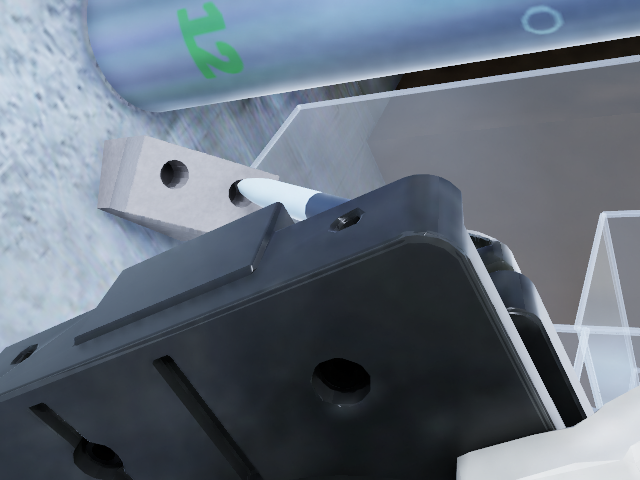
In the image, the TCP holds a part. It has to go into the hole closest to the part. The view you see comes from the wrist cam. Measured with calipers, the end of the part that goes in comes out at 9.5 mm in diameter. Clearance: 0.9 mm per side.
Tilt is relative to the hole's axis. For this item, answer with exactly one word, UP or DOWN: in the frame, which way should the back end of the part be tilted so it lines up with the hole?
UP

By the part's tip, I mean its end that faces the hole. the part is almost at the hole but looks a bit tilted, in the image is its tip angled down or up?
its tip is angled up.

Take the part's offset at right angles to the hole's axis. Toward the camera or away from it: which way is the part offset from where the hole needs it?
Toward

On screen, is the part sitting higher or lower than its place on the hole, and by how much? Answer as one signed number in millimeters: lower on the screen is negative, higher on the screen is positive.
+3 mm

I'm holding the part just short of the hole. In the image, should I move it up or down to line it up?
down

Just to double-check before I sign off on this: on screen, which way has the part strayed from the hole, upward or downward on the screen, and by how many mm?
Upward, 3 mm
